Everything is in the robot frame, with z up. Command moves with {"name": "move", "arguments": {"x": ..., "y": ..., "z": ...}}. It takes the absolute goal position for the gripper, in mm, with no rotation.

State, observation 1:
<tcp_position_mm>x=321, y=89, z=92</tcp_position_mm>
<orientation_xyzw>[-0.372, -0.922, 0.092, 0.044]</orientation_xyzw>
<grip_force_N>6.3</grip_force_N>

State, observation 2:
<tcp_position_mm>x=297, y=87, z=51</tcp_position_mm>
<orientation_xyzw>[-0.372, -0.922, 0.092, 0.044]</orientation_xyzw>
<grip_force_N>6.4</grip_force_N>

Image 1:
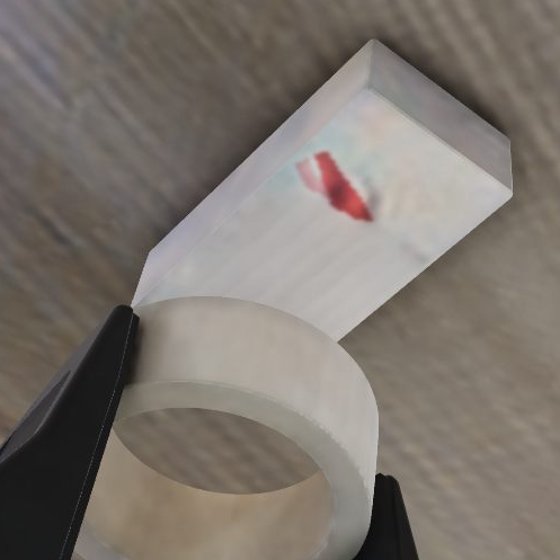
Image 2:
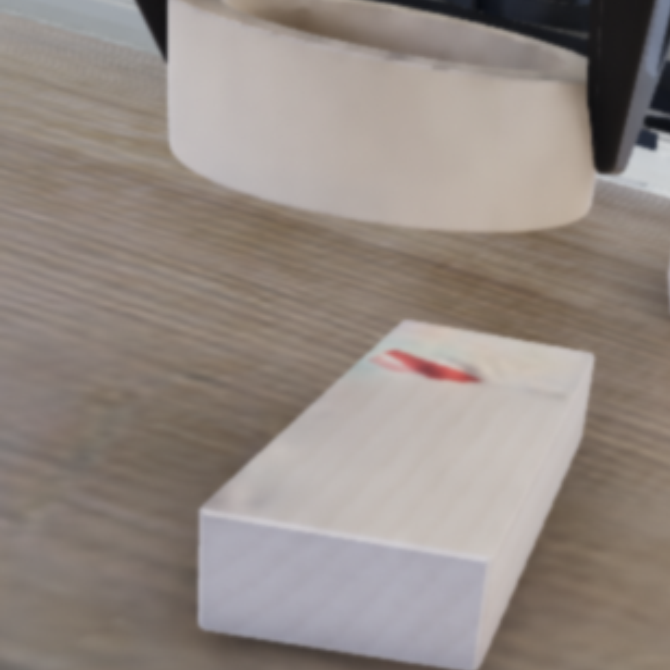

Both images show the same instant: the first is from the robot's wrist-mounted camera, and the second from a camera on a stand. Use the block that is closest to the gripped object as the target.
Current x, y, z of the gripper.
x=297, y=87, z=51
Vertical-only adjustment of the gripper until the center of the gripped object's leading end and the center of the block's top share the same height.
{"name": "move", "arguments": {"x": 297, "y": 87, "z": 20}}
